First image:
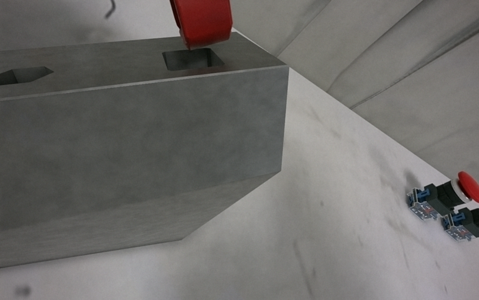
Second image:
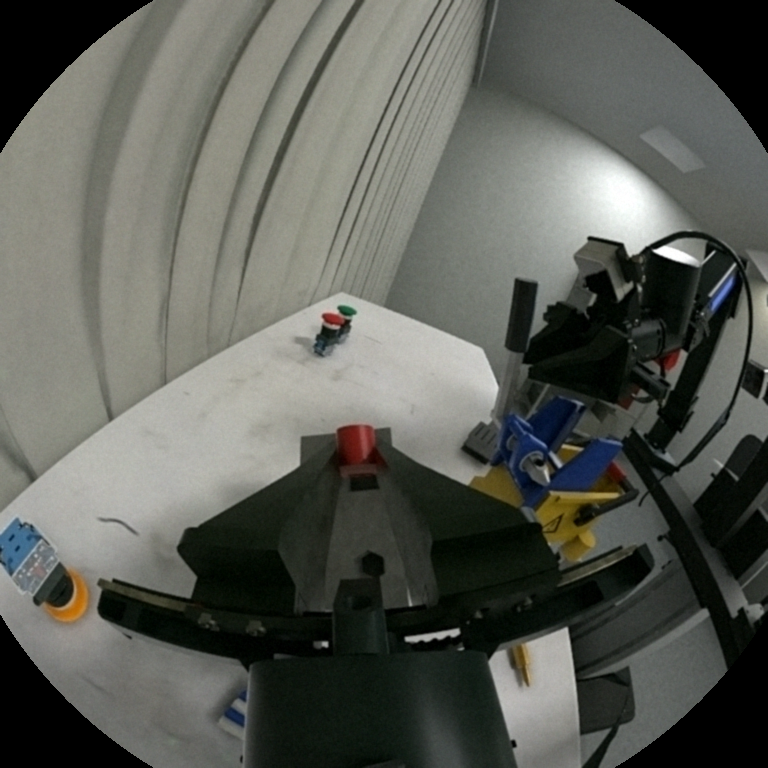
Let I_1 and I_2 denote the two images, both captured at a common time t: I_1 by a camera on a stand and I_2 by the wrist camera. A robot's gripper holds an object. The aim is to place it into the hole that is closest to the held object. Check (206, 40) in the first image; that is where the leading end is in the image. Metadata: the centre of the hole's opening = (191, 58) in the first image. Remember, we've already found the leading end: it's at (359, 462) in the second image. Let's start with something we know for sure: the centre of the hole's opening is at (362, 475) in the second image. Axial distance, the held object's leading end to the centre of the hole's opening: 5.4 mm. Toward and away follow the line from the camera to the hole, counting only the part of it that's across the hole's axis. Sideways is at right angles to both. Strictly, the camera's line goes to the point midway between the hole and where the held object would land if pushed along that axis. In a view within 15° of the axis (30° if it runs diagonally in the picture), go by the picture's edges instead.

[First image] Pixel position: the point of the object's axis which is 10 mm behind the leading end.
(199, 10)

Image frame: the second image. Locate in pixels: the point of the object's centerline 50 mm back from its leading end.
(356, 447)

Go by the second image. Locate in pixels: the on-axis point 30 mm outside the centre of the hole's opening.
(352, 460)

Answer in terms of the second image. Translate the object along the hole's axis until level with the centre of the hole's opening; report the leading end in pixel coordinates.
(361, 465)

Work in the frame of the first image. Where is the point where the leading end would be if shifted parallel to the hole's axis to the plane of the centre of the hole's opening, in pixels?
(207, 56)

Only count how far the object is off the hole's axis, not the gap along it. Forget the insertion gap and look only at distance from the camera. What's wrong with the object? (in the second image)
Too far from the camera.

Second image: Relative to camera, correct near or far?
Near

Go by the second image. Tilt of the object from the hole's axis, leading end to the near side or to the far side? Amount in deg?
Far side, 12.0°

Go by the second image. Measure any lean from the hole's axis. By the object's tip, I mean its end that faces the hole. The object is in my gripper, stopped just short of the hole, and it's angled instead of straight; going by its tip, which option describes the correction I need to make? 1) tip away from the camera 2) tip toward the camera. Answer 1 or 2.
2
